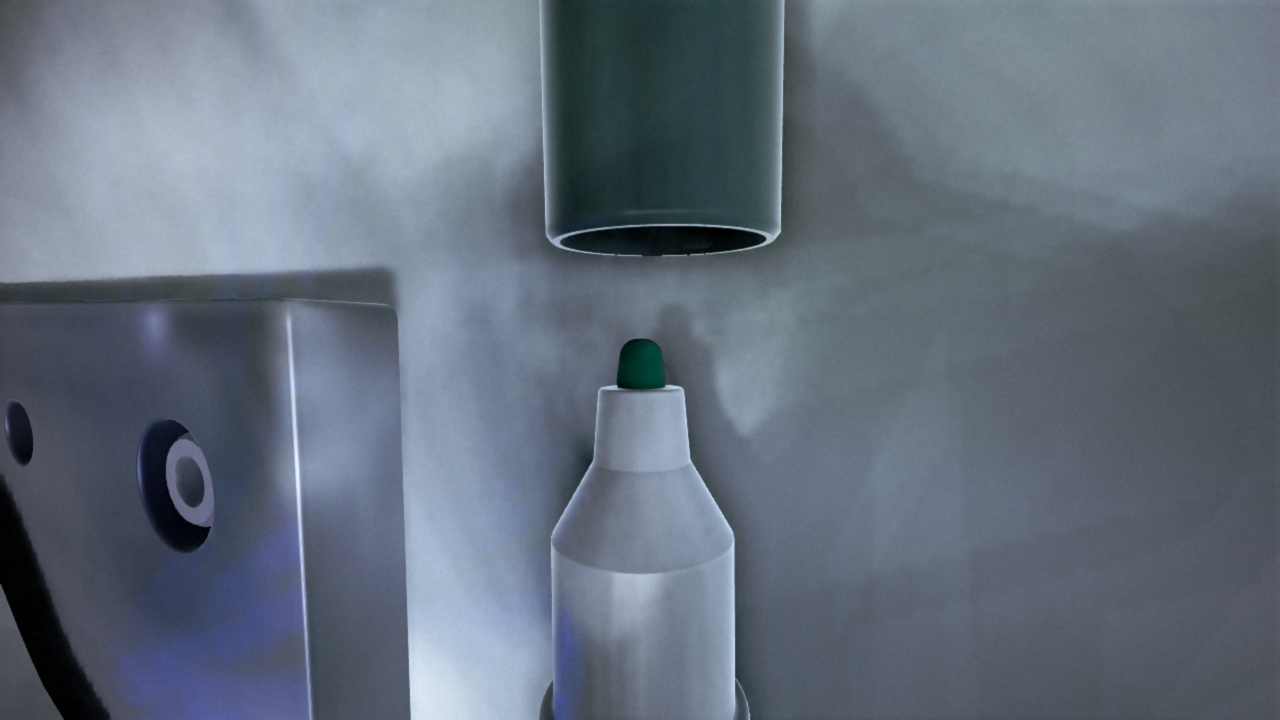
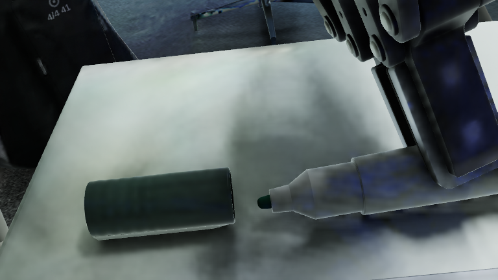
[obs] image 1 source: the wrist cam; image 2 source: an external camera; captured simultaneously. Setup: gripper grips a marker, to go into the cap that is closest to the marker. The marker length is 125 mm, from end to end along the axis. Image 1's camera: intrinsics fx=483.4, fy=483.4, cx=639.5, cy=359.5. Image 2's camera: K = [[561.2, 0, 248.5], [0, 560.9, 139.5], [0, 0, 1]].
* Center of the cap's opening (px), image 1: (662, 243)
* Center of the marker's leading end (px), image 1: (640, 338)
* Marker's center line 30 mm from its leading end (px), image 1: (643, 696)
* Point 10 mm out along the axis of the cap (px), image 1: (662, 376)
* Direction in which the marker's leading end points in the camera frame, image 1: [-0.01, -1.00, -0.02]
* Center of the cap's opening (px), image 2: (232, 195)
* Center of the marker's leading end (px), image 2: (257, 203)
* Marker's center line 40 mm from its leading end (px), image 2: (390, 180)
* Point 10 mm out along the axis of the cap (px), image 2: (265, 191)
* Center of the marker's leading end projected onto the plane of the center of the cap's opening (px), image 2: (233, 206)
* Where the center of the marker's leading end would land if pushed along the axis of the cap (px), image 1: (639, 248)
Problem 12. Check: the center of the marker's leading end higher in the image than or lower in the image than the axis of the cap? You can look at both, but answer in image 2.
Lower
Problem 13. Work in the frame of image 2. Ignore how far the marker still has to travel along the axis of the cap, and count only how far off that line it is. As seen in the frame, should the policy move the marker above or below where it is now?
Above
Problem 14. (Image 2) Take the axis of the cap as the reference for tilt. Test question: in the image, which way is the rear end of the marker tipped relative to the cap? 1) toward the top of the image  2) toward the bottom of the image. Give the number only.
1
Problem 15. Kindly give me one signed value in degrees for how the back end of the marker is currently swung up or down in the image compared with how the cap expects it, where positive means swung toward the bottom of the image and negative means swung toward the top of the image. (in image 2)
-4°
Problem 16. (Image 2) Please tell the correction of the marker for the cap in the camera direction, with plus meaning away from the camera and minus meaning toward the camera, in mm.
+1 mm
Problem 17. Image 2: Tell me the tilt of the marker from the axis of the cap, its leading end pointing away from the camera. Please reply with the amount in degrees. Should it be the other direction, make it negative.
1
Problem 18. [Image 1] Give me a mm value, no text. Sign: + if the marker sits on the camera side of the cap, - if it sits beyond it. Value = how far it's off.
-3
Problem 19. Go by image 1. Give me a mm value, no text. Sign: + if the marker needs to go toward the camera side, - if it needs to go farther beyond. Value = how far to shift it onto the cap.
3
